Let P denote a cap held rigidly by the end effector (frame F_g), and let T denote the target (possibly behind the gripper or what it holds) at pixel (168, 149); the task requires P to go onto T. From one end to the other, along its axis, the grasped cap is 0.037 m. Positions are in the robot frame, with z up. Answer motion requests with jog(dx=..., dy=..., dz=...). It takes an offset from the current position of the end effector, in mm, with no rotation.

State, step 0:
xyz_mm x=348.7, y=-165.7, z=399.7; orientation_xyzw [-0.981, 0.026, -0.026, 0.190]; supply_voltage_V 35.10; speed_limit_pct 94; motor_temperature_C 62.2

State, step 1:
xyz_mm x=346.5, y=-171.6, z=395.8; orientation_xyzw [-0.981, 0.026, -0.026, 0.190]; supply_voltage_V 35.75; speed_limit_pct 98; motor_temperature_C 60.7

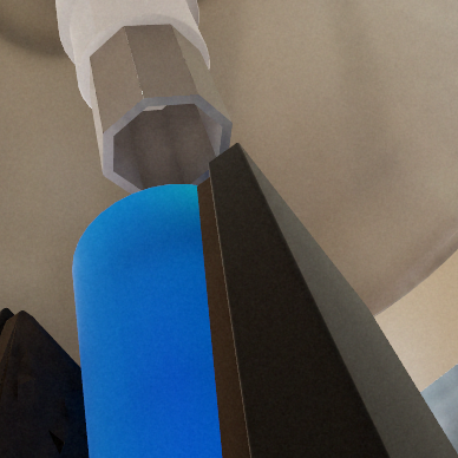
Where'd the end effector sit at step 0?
x=348.7, y=-165.7, z=399.7
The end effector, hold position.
jog(dx=0.0, dy=0.0, dz=0.0)
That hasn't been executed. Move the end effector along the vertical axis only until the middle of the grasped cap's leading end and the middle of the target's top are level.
jog(dx=0.0, dy=0.0, dz=-10.6)
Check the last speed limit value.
98%
